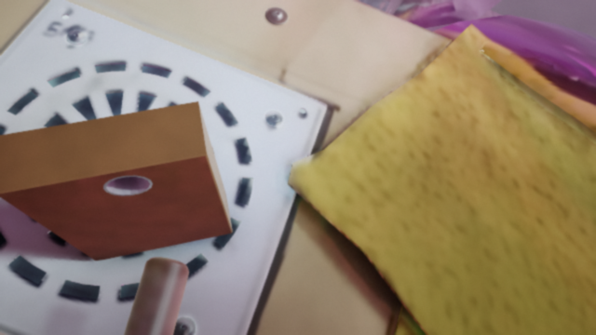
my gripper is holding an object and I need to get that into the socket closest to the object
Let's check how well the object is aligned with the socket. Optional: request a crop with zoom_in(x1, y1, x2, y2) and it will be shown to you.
zoom_in(30, 80, 270, 320)
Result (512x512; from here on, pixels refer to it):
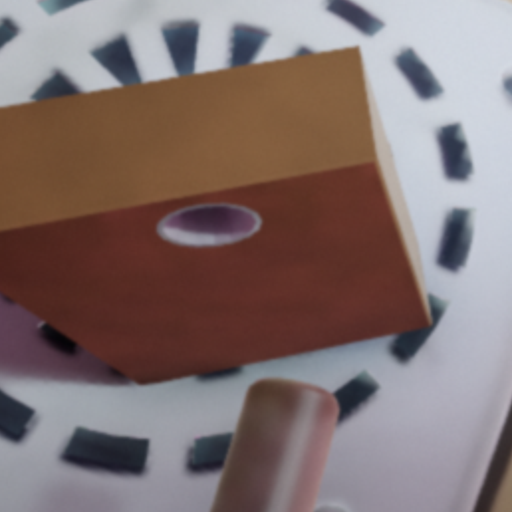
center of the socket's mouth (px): x=210, y=226
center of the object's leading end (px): x=296, y=391
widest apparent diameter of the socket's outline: 92 px
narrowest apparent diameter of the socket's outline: 37 px
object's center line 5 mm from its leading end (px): x=284, y=432
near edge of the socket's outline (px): x=207, y=206
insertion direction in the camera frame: [-0.22, -0.88, 0.41]
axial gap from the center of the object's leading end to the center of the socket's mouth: 26.4 mm
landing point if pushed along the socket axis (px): x=275, y=198
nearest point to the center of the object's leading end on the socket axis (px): x=224, y=417
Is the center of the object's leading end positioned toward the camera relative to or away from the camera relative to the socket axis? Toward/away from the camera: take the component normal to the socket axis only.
toward
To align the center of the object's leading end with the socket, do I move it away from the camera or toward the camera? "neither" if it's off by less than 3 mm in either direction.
away
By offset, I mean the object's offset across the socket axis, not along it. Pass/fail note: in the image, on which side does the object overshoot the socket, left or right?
Right
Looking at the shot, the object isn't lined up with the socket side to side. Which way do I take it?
Left
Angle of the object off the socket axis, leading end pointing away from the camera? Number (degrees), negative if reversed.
+0.1
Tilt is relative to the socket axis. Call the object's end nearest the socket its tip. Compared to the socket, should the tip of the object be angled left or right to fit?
Left.
